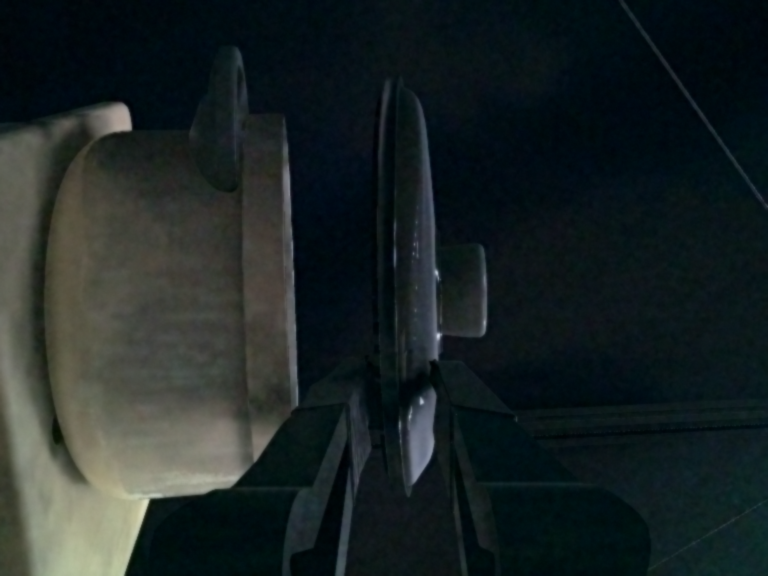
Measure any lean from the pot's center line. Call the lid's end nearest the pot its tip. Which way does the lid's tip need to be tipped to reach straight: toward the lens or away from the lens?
Toward the lens, by 9.6°.
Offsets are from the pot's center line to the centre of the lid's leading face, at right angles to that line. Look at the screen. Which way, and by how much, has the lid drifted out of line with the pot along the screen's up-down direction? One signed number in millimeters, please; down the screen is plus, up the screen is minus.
-5.2 mm
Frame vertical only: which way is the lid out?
Toward the top
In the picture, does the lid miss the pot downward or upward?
It misses upward in the picture.
